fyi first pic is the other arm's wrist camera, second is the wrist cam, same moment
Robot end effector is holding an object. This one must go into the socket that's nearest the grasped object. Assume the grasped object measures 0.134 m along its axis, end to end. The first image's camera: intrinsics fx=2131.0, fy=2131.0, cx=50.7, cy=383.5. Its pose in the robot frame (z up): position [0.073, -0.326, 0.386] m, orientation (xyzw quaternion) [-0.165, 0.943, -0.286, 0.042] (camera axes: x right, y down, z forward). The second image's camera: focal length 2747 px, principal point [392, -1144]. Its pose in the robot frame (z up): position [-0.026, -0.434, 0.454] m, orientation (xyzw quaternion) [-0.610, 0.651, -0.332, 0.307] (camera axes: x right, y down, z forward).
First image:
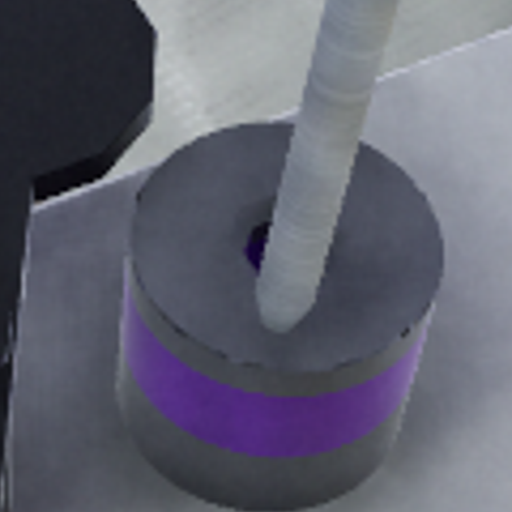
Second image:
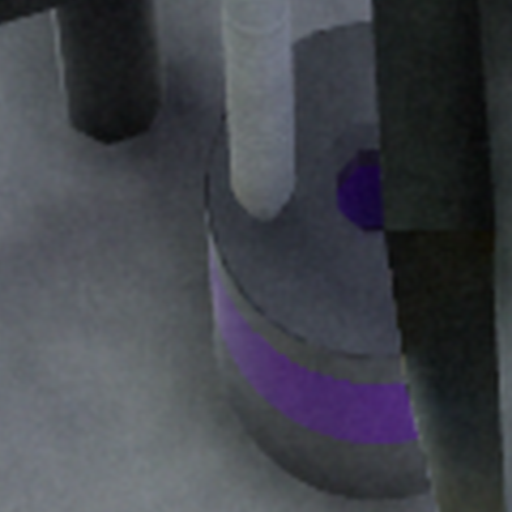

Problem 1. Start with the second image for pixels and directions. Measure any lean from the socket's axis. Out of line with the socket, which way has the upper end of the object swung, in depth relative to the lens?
Toward the lens

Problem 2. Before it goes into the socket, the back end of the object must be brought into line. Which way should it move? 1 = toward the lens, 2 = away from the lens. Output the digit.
2

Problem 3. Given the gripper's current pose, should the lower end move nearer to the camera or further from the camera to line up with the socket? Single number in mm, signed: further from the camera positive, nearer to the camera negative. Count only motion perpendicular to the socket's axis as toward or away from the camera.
2.1

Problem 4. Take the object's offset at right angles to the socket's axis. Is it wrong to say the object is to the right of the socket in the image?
Yes

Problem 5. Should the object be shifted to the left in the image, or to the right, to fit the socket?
It should be shifted to the right.
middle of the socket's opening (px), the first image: [286, 239]
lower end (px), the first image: [277, 320]
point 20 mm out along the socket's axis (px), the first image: [312, 88]
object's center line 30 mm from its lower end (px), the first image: [338, 91]
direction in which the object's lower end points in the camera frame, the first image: [-0.06, 0.54, 0.84]
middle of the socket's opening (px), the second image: [379, 180]
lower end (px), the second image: [264, 204]
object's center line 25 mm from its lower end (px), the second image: [257, 46]
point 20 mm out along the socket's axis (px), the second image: [380, 44]
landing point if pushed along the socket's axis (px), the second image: [264, 210]
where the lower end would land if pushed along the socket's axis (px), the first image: [276, 326]

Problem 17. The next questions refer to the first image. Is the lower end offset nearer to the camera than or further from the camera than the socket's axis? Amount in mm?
nearer, 9.5 mm
